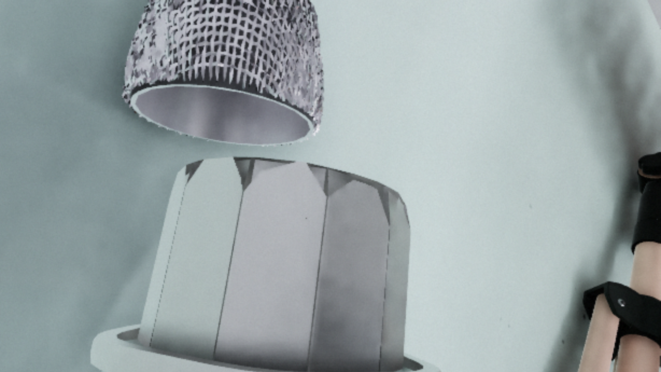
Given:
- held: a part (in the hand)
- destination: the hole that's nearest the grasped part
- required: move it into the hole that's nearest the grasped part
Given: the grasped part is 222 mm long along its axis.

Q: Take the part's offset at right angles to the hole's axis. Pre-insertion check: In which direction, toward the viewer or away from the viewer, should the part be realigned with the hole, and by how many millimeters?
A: Away from the viewer, 26.0 mm

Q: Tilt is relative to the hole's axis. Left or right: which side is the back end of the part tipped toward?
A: Left

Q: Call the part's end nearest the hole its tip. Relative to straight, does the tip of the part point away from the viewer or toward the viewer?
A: away

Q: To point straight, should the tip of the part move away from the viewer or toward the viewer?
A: toward

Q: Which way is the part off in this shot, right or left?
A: It's off to the right.

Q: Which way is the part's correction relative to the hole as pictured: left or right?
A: Left
